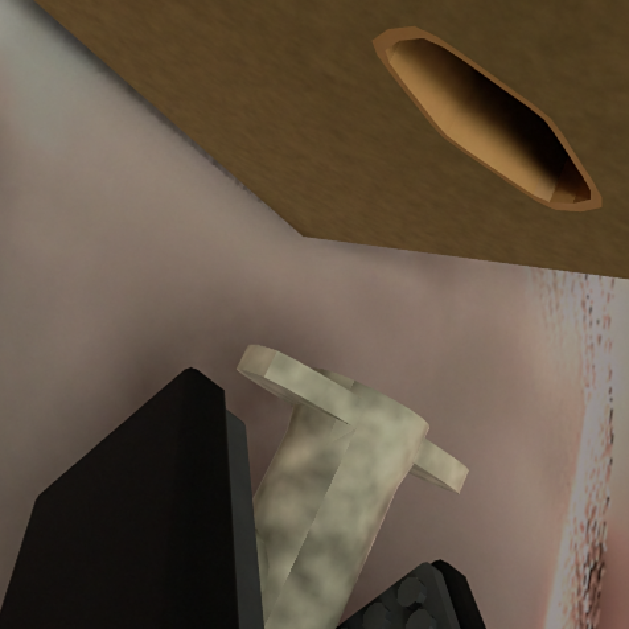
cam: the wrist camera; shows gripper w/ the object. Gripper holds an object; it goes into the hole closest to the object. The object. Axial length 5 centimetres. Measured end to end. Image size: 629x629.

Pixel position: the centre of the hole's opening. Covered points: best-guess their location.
(492, 128)
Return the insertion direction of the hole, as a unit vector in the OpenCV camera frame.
[0.43, -0.84, 0.35]
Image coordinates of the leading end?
(369, 398)
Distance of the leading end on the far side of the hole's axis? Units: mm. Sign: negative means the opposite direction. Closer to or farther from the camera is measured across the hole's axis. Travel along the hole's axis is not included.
6.9
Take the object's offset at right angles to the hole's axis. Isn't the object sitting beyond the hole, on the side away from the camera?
Yes
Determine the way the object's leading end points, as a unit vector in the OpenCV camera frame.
[0.44, -0.84, 0.32]
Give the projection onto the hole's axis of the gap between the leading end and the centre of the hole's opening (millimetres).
35.2 mm
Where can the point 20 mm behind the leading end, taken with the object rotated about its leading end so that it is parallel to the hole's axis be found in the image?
(292, 568)
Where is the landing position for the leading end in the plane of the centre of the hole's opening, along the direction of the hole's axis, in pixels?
(481, 151)
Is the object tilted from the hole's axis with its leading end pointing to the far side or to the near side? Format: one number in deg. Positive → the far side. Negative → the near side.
-1
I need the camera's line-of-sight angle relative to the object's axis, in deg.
82°
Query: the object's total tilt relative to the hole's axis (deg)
2°
